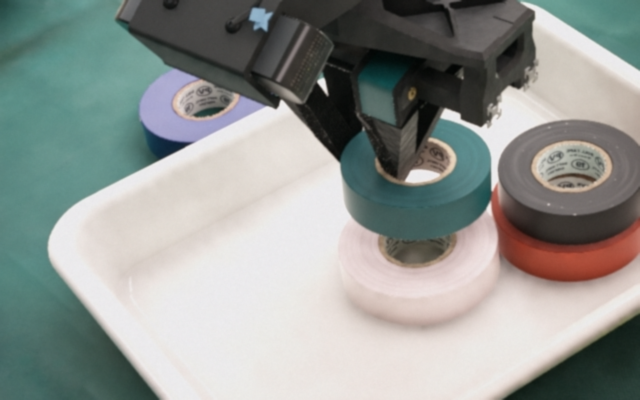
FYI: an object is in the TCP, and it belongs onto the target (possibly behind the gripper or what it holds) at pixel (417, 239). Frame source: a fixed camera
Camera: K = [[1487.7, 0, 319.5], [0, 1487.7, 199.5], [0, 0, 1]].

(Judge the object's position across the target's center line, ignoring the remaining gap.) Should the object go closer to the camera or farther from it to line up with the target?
Closer

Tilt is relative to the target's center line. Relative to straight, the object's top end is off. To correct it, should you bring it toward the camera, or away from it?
toward

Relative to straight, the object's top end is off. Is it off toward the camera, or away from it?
away

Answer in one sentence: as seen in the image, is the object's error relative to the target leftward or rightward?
Its error is rightward.

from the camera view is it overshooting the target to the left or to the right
to the right

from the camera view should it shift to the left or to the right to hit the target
to the left

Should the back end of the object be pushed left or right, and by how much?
Left, 3°

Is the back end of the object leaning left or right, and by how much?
Right, 3°
